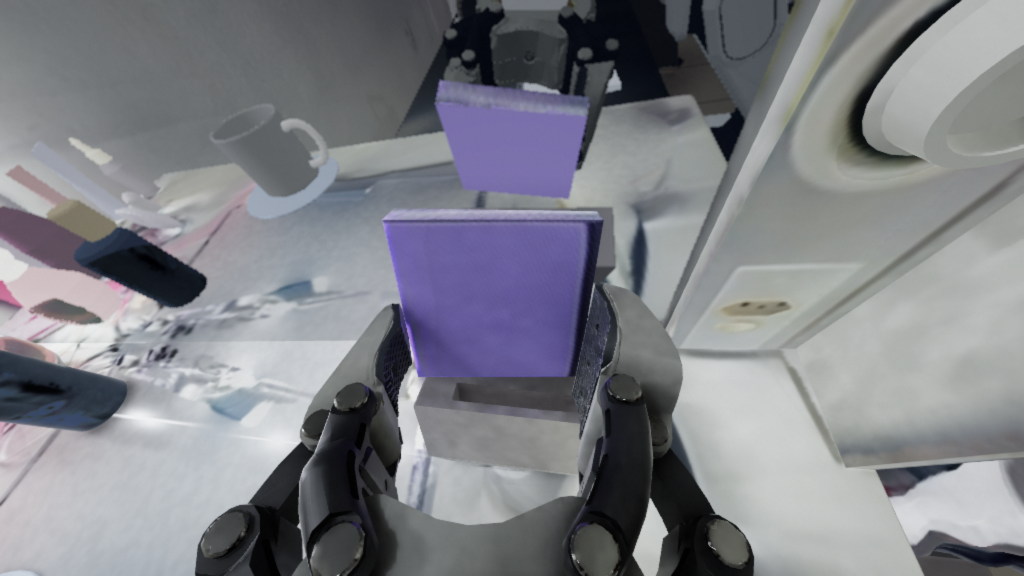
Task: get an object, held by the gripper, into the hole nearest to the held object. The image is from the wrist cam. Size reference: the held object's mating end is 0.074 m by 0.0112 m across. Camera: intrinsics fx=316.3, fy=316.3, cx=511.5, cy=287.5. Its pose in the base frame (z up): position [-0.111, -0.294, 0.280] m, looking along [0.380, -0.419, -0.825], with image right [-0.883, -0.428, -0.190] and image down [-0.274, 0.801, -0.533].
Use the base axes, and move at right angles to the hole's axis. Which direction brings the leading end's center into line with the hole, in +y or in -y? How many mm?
11.3 mm -y
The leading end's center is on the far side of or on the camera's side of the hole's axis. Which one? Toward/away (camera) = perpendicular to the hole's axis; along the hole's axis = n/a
Camera's side
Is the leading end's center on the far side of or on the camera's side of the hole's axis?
Camera's side
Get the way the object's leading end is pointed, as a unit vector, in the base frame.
[0.01, 0.41, -0.91]
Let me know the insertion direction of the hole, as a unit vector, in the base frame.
[0.00, 0.40, -0.92]
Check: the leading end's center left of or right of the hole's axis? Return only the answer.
Left
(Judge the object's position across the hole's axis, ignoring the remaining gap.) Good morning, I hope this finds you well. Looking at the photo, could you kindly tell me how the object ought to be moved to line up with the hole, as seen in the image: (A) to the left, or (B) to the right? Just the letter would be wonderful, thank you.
B
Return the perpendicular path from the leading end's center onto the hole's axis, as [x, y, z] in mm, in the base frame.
[-5.4, -11.3, -5.0]
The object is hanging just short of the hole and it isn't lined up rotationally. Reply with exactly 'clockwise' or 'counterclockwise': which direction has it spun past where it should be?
counterclockwise
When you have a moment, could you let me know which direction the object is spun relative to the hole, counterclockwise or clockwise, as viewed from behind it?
Counterclockwise
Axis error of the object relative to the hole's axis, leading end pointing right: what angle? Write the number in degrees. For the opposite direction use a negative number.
-1
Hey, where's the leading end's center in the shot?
(498, 369)
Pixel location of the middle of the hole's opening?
(519, 397)
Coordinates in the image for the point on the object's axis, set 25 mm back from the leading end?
(497, 331)
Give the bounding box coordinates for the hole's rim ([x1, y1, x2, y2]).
[453, 383, 586, 413]
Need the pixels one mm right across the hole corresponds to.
1.8
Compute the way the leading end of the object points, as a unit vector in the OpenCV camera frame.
[-0.01, 0.81, 0.58]
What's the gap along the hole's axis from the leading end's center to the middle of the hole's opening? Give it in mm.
34.1 mm
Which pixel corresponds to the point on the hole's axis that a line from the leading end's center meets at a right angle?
(520, 356)
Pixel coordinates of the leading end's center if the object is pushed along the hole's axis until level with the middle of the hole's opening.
(499, 411)
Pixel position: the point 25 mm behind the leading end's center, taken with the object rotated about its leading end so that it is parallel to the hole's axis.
(496, 331)
